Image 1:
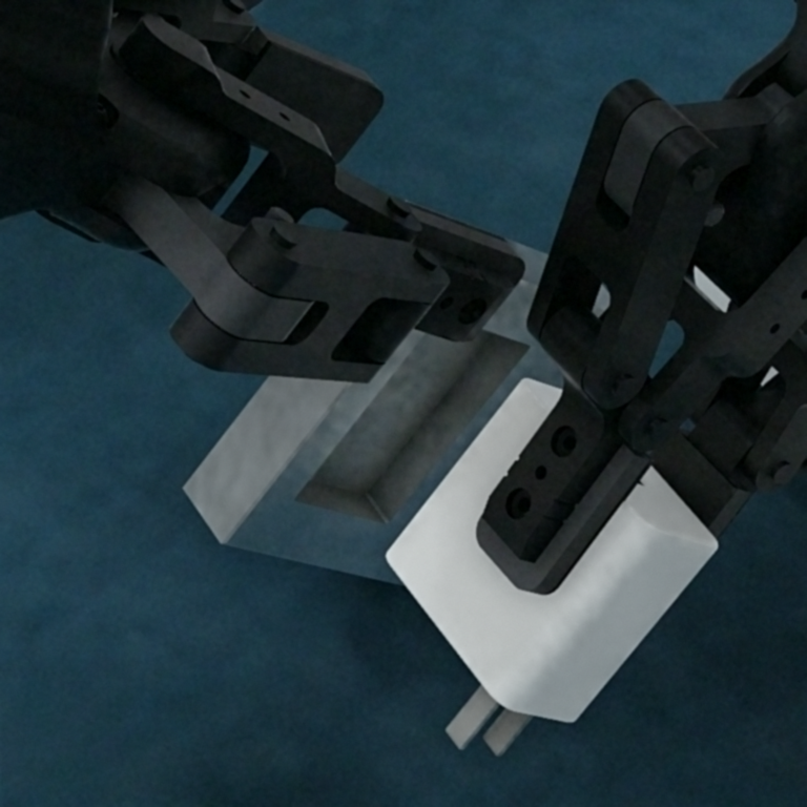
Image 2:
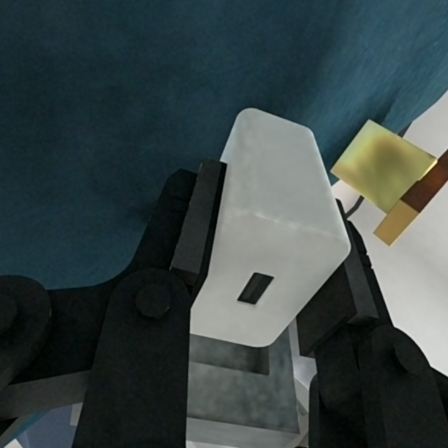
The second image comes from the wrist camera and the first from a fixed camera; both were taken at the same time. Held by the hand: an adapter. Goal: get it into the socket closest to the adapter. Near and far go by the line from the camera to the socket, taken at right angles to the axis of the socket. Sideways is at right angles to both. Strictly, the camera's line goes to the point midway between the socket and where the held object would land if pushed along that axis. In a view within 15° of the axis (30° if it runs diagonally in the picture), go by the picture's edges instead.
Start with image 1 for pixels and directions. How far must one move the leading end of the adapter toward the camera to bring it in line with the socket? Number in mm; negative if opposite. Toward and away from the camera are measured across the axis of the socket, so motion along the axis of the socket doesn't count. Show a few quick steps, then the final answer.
Image 1: leading end at (486, 474), socket at (412, 422)
Image 2: leading end at (228, 266), socket at (229, 292)
Let g be the gap along the axis, d the offset away from image 1's camera, and s the offset to the right in image 1
s ≈ 5.7 mm
In image 1 it looks 18.4 mm out along the axis: 0.82 g + 0.58 d = 18.4
In image 2 it looks -4.7 mm across the axis (right is positive): -1.0 d = -4.7
Solving: g = 19.1 mm, d = 4.7 mm
Final answer: 4.7
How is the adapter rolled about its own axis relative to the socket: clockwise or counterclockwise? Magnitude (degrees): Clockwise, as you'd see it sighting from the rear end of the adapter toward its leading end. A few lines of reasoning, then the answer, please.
Across its leading end, its midline runs from (418, 560) to (555, 386)
Matched to the socket, that would run from (418, 560) to (555, 386)
So it's rolled about 0°
Final answer: 0°
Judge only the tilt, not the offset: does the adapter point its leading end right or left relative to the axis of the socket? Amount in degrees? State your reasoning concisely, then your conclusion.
Leading end at (486, 474)
50 mm back along its center line: (614, 629)
If it were straight, that would be at (611, 634)
The difference has a component of 4.9 px right
At about 4.88 px/mm, that's 4.9 / 4.88 = 1.0 mm
Its rear end leans asin(1.0 / 50) = 1° that way, so its leading end points left
Final answer: 1° left
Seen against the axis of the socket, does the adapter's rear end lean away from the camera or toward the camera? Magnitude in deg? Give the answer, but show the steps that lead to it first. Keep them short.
If it were straight, the adapter would be seen about 56° from end-on
It's seen about 55° from end-on
Its rear end leans 56 - 55 = 1° toward the camera, so its leading end points away from the camera
Final answer: 1° toward
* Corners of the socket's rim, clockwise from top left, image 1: (440, 314), (531, 346), (387, 524), (292, 500)
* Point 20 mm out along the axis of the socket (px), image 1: (459, 483)
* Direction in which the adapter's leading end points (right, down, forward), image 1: [-0.51, -0.62, 0.60]
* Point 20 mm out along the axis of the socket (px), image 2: (246, 261)
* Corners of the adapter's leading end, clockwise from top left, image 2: (204, 209), (260, 225), (262, 349), (178, 331)
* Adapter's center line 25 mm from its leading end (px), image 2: (253, 219)
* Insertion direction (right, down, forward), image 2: [-0.34, 0.80, 0.50]
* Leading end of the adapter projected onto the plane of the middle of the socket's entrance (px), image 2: (213, 297)
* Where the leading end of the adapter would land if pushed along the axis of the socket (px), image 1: (441, 416)
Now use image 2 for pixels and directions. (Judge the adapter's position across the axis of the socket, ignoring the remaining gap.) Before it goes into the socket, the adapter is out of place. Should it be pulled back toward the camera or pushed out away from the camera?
Pushed out
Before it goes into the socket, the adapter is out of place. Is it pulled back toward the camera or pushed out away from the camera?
Pulled back
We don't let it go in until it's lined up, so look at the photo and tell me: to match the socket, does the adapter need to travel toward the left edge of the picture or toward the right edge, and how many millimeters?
Toward the right edge, 4.9 mm
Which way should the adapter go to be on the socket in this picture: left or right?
right
